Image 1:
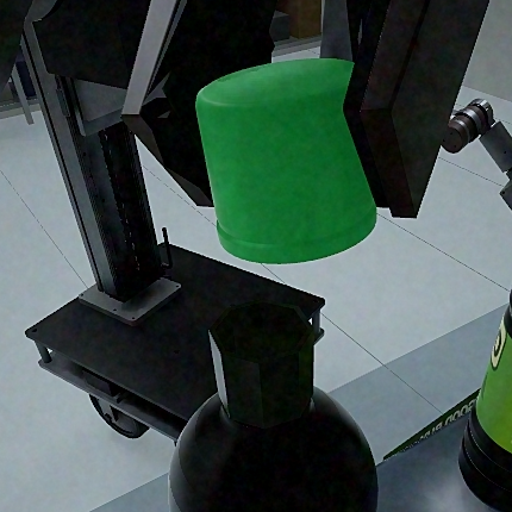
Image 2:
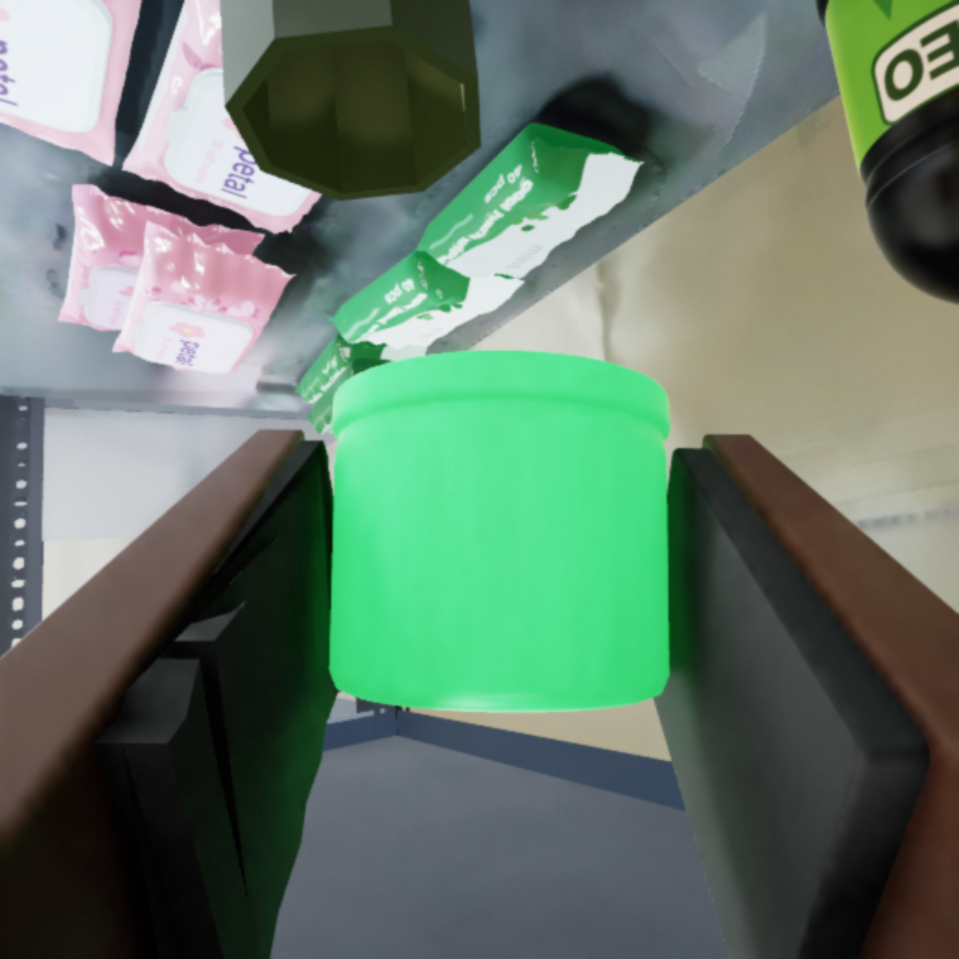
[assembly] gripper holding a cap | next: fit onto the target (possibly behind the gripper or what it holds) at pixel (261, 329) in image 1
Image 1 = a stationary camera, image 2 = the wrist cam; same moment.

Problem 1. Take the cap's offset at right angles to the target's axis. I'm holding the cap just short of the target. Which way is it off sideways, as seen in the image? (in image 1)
Right.
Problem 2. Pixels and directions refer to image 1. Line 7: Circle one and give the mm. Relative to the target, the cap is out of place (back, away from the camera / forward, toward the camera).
Forward, toward the camera, 6.0 mm
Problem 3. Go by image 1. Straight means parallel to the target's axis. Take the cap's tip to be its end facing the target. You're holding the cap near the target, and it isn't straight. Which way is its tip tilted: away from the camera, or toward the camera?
toward
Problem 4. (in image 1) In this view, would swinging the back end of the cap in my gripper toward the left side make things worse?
Yes
